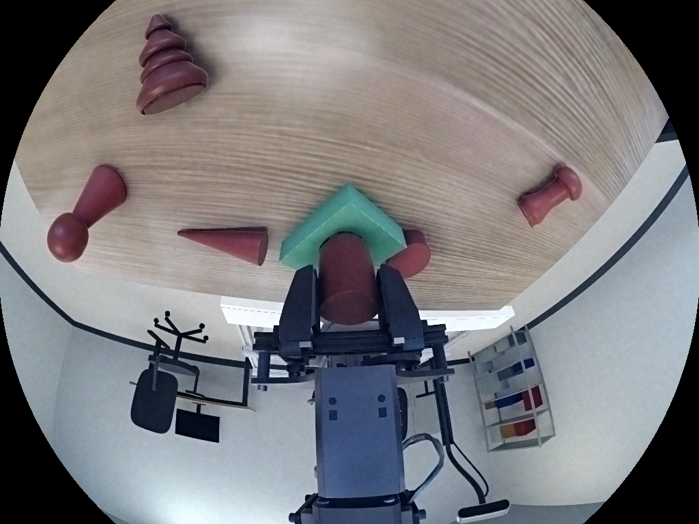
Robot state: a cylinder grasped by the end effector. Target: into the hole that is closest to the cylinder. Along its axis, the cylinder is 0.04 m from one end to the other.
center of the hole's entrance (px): (345, 253)
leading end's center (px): (346, 254)
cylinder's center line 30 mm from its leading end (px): (350, 295)
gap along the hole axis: 6.1 mm
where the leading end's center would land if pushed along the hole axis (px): (345, 247)

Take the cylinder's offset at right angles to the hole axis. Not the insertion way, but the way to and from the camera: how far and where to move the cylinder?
6.1 mm farther from the camera

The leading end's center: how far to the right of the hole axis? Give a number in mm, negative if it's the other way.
0.6
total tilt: 1 degree
